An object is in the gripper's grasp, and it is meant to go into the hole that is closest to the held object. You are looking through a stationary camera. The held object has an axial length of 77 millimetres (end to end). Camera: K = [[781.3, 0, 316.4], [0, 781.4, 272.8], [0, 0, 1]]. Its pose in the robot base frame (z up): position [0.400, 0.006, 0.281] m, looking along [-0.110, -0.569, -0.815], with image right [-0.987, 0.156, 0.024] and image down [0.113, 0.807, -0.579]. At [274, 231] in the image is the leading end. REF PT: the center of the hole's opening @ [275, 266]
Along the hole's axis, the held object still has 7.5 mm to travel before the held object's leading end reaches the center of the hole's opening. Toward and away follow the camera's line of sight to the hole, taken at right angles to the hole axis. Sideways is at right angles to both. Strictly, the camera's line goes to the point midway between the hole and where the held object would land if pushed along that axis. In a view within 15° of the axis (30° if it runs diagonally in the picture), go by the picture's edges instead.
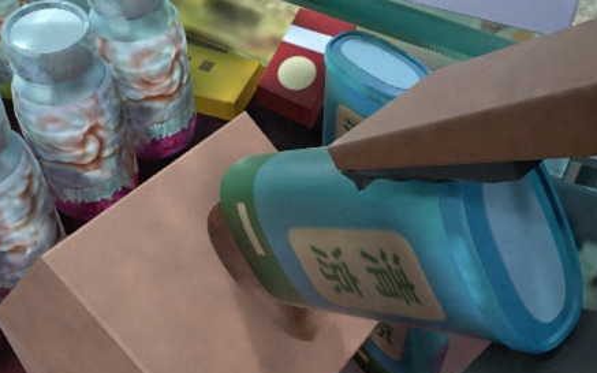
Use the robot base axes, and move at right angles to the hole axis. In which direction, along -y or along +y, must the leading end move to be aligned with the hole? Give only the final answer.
+y
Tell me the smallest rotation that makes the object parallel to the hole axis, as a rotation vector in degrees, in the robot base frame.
[20, 3, 11]
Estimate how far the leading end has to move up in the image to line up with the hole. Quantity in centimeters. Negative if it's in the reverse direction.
-0.71
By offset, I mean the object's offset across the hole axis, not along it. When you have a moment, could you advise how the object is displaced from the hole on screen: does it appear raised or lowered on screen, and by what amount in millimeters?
Raised, 7.1 mm
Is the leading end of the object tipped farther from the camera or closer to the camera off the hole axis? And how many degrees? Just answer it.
Farther, 13°
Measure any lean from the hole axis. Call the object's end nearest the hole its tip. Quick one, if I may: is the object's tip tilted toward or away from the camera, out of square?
Away
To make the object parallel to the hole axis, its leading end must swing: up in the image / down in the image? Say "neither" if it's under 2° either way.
Down
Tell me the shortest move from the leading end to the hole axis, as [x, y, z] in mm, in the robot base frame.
[-3.3, 5.1, -3.6]
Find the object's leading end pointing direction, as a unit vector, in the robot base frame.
[0.47, -0.61, -0.64]
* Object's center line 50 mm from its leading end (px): [414, 237]
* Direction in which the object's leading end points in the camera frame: [-0.57, -0.07, 0.82]
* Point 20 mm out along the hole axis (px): [320, 236]
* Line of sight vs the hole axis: 39°
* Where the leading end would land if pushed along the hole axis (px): [259, 243]
